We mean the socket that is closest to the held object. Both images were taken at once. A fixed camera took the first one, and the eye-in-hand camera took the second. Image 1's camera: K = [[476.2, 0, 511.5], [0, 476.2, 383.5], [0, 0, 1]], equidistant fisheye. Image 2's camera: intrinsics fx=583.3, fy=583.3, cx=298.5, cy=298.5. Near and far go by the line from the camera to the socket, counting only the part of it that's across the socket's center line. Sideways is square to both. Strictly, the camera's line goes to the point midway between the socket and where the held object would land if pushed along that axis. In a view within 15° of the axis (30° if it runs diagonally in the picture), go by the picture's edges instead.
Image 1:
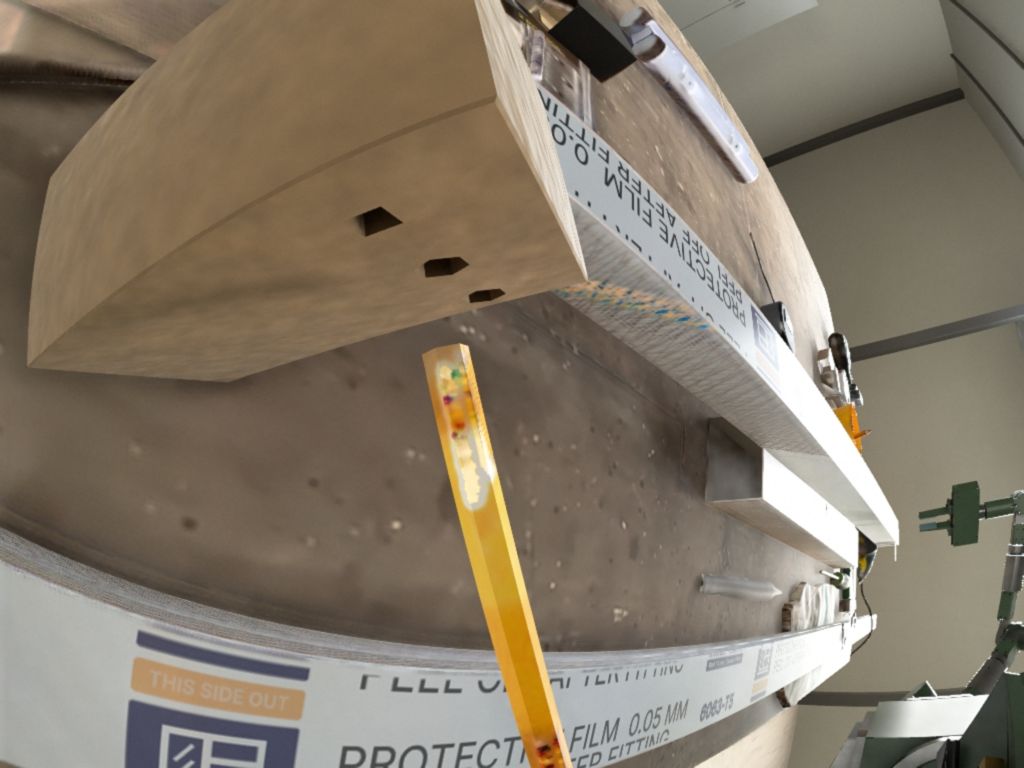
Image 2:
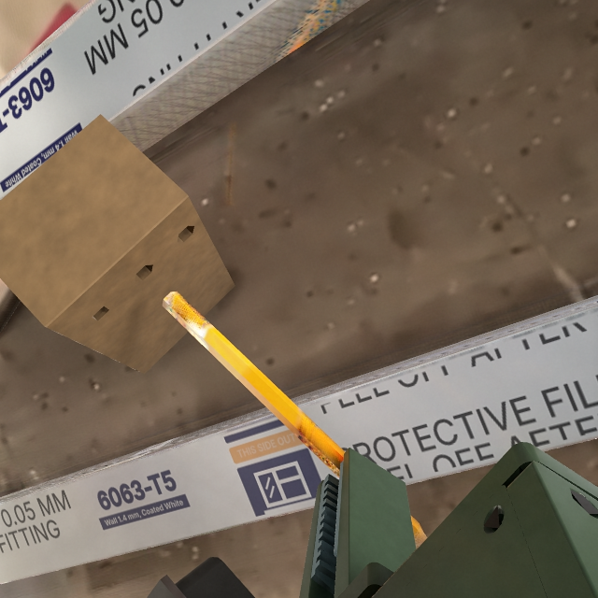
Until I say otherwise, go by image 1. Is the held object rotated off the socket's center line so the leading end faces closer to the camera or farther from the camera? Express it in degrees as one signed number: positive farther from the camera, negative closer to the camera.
0

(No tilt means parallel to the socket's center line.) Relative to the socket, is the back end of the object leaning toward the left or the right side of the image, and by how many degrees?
Toward the right side, 3 degrees

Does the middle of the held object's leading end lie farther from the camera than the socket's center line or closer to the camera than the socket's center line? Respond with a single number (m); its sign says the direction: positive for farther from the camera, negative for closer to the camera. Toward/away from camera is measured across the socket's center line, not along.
0.0007

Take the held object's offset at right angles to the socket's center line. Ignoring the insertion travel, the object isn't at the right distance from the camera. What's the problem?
It's too far from the camera.

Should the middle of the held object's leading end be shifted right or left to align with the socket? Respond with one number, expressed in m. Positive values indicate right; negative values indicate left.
0.0016

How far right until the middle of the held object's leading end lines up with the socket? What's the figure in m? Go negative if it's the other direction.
0.0016

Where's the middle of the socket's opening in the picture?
(441, 267)

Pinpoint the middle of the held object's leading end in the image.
(445, 350)

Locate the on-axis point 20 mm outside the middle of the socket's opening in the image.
(459, 378)

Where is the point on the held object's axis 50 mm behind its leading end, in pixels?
(512, 627)

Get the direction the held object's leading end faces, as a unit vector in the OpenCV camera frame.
[-0.23, -0.97, 0.10]

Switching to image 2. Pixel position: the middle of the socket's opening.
(143, 273)

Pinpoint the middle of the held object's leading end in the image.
(169, 298)

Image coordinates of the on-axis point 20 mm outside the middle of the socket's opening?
(177, 306)

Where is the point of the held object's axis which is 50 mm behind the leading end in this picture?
(256, 382)

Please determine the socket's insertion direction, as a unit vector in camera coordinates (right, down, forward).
[-0.72, -0.66, 0.22]

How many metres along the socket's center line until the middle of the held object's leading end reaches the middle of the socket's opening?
0.0148 m

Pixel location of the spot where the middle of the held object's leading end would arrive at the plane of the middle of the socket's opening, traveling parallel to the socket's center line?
(145, 274)

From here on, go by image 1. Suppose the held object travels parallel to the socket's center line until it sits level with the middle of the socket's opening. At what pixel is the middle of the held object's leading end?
(433, 270)

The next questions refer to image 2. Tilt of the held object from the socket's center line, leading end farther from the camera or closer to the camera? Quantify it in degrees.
farther, 3°

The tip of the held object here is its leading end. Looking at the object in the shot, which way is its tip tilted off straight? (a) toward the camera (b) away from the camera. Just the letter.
b
